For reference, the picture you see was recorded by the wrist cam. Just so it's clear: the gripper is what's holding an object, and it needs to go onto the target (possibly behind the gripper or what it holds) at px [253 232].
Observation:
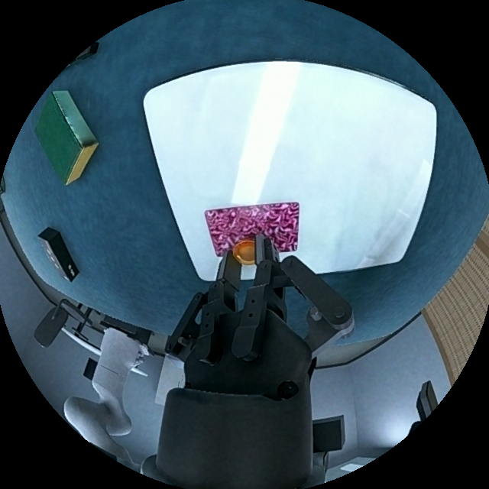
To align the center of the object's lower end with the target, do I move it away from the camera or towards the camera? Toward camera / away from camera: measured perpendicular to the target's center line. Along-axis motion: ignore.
towards
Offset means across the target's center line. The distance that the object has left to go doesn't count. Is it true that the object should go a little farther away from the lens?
No
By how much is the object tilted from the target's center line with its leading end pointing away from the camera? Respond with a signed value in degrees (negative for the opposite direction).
-1
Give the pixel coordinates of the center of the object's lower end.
(248, 250)
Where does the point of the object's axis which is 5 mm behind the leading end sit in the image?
(248, 254)
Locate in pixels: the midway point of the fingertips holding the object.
(247, 254)
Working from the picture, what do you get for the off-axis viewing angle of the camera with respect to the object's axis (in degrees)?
40°
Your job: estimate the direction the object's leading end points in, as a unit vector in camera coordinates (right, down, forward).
[0.05, -0.62, 0.78]
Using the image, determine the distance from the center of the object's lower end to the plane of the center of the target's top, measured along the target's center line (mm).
11 mm
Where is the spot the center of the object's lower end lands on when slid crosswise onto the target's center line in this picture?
(253, 239)
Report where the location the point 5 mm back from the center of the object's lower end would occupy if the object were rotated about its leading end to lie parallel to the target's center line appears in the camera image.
(248, 254)
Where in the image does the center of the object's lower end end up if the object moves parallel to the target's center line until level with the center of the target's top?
(249, 243)
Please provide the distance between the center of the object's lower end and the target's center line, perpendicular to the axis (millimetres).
15 mm
